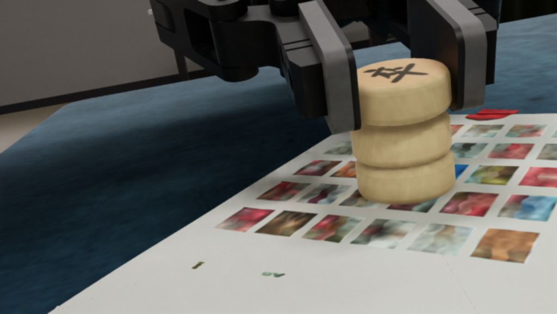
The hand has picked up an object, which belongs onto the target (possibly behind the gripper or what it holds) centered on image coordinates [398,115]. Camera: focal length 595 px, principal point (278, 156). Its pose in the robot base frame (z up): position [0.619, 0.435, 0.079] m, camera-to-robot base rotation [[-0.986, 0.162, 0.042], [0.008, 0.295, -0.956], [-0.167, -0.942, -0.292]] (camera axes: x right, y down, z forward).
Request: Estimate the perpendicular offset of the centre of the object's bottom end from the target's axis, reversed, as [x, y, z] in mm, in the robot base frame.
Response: [-0.2, -3.9, 0.0]
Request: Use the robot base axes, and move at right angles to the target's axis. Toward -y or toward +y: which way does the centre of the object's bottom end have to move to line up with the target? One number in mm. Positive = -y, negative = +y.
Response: 4
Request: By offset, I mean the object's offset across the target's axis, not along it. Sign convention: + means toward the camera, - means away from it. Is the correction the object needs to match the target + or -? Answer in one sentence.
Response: The correction is -.
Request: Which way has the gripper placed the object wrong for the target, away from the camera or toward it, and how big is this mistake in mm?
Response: Toward the camera, 4 mm.
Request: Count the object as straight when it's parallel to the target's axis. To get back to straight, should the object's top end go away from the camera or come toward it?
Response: Away
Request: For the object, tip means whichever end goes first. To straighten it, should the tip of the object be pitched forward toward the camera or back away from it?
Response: The tip should be pitched forward toward the camera.
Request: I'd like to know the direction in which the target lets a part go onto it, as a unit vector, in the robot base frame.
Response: [0.00, 0.00, -1.00]
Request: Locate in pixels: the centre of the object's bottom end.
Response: (399, 109)
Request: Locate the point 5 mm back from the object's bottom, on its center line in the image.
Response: (397, 90)
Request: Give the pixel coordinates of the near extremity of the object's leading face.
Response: (401, 127)
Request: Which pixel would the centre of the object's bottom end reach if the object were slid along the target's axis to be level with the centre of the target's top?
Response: (400, 119)
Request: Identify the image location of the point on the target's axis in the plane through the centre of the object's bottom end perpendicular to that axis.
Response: (396, 105)
